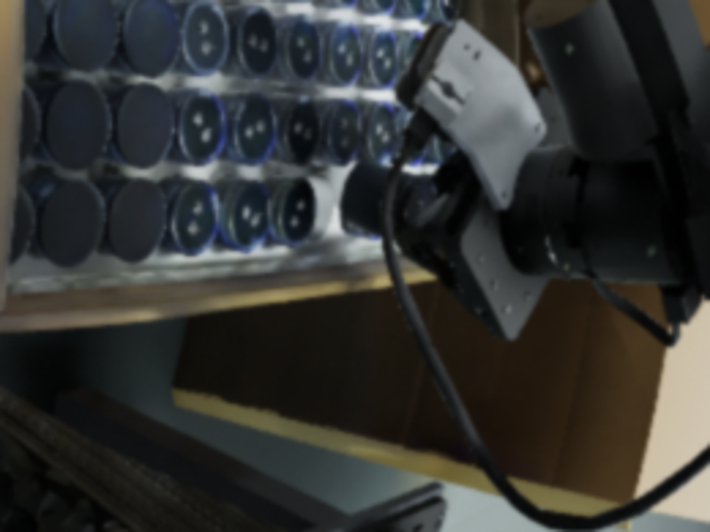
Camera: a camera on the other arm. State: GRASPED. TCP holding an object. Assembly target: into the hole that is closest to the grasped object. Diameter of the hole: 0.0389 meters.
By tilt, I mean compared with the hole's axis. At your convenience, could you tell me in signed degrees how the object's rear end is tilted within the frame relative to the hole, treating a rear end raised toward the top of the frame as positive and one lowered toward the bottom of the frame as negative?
-6°
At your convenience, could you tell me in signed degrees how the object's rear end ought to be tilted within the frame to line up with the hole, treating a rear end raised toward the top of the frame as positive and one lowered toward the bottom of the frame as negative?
+6°
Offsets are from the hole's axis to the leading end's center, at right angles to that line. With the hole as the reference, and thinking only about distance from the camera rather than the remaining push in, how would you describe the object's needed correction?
Closer to the camera
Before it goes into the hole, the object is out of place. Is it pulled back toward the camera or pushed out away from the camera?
Pushed out
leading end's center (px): (358, 193)
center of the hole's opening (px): (316, 206)
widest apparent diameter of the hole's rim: 68 px
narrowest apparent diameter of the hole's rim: 35 px
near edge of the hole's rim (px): (298, 204)
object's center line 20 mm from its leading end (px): (382, 201)
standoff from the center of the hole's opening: 2.48 cm
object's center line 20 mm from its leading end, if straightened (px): (383, 197)
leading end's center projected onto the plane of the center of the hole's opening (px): (327, 188)
